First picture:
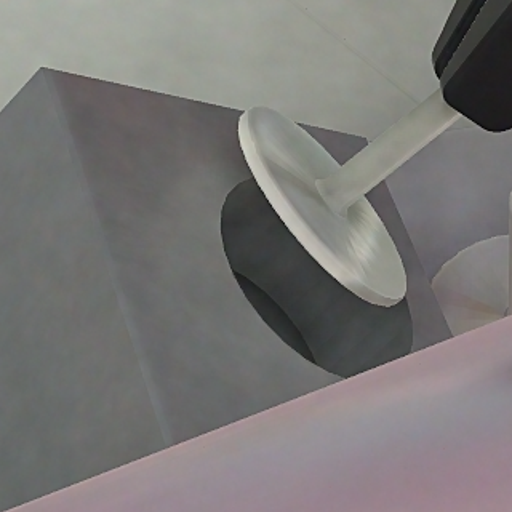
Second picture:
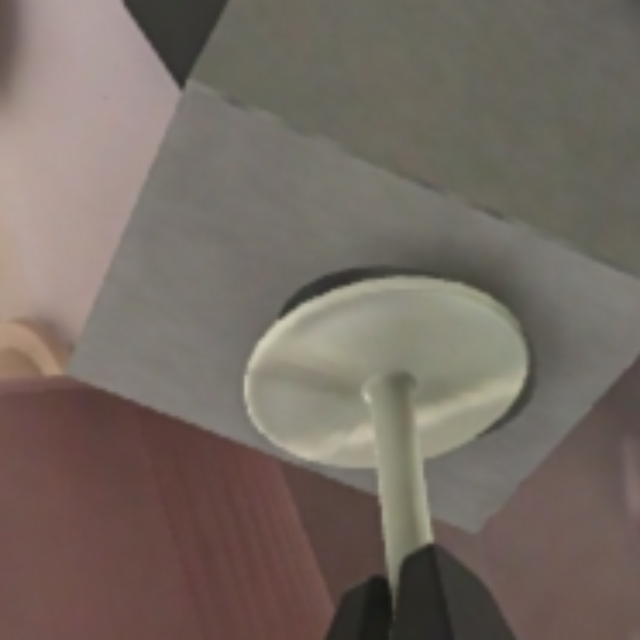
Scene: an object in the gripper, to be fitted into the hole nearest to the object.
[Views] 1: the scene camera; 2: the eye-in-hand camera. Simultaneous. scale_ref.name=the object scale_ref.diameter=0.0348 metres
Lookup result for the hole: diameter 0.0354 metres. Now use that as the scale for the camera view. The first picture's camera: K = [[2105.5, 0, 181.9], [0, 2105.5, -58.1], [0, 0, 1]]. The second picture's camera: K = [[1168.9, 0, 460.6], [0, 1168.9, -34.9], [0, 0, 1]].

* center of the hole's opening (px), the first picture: (318, 276)
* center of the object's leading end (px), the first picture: (317, 209)
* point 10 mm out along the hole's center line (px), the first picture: (361, 236)
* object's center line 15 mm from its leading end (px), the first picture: (395, 145)
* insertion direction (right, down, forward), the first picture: [-0.59, 0.64, 0.49]
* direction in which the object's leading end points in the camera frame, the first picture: [-0.73, 0.63, 0.25]
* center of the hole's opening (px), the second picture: (404, 359)
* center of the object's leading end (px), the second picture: (387, 369)
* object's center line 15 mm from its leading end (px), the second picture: (401, 480)
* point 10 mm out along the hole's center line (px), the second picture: (391, 425)
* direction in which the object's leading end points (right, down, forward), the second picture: [-0.15, -0.56, 0.81]
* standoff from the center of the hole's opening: 7 mm
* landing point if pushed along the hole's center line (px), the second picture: (397, 323)
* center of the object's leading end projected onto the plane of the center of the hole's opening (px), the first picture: (286, 237)

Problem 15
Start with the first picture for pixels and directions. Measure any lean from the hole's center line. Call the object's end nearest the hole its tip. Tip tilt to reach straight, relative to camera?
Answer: 16° away from the camera.

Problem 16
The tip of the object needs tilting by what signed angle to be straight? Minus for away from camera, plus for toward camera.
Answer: -16°

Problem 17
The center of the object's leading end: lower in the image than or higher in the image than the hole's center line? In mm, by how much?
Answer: 7 mm higher

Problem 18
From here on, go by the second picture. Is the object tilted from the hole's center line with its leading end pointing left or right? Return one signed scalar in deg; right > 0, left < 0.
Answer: -16
